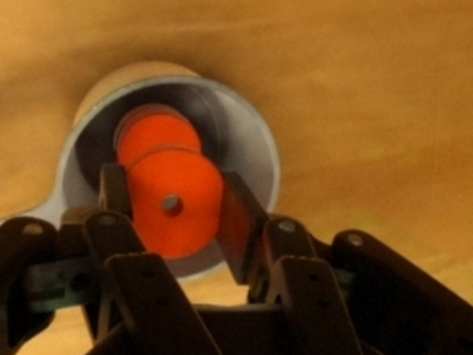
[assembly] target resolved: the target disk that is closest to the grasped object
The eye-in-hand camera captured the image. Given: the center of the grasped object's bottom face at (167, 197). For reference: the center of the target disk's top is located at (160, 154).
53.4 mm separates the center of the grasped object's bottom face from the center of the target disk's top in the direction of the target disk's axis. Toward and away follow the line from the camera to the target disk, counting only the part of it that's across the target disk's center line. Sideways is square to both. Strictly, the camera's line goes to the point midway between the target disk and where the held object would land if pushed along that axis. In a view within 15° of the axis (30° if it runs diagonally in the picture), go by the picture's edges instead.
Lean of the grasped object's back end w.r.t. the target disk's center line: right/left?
Right
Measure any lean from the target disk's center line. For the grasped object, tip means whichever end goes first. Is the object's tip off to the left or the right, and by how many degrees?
The left, 5°
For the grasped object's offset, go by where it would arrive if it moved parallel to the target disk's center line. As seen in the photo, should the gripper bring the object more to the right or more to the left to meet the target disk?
It should bring it more to the right.
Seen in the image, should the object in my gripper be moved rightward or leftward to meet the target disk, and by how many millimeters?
Rightward, 3 mm
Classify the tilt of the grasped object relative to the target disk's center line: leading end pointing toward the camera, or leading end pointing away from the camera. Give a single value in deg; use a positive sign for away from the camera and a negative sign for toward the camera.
10
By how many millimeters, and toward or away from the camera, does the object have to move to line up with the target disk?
7 mm away from the camera.
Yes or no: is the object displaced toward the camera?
Yes
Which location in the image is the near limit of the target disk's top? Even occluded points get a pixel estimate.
(145, 117)
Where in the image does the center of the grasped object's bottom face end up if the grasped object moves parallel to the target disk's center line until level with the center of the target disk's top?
(148, 143)
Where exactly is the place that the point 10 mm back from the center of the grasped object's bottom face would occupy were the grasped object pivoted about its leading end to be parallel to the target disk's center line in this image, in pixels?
(172, 210)
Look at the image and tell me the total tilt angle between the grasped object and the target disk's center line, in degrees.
11
